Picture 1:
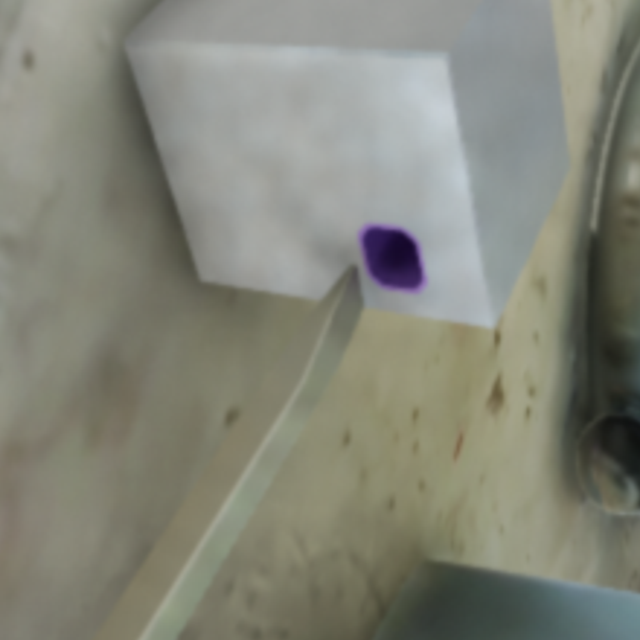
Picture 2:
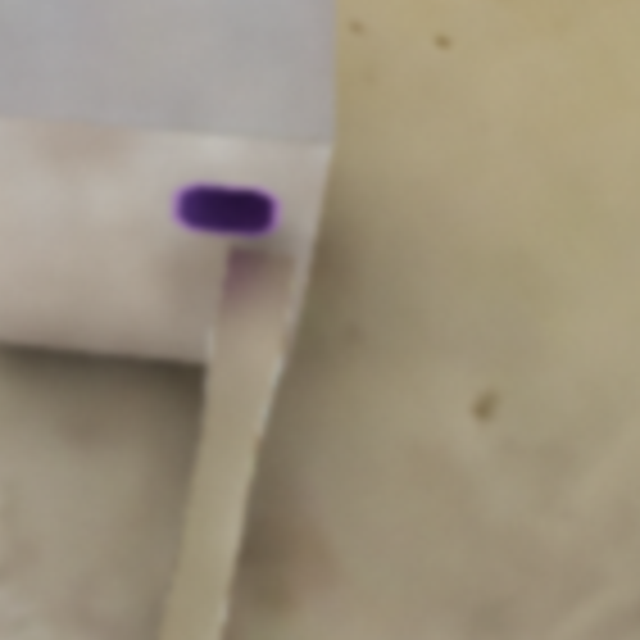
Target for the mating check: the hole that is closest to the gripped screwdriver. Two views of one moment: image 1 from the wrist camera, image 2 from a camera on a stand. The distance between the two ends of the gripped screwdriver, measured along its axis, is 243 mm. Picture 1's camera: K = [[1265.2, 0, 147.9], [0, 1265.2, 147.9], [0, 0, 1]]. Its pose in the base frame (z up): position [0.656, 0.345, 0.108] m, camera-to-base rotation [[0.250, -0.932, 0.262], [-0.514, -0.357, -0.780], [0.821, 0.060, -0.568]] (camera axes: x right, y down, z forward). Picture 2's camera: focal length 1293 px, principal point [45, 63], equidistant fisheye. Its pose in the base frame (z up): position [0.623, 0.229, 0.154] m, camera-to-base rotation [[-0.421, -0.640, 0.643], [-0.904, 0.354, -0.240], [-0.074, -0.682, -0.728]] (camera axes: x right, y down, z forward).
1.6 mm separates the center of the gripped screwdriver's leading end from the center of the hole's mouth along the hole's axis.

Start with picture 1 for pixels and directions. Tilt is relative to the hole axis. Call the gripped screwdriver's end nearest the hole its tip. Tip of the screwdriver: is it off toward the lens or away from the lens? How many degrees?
Away from the lens, 5°
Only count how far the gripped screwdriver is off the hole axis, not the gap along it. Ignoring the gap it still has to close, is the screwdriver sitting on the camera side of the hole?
No
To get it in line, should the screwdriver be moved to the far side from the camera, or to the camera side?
To the camera side, 7 mm.
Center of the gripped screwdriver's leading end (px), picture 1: [357, 285]
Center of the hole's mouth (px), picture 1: [392, 258]
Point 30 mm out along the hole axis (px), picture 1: [305, 408]
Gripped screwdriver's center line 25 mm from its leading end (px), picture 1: [288, 397]
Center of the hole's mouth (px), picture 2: [226, 210]
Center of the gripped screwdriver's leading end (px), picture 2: [262, 253]
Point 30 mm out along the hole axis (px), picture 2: [203, 448]
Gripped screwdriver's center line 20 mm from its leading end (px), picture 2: [236, 400]
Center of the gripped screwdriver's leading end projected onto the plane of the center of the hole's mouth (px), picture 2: [263, 242]
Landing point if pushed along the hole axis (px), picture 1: [362, 278]
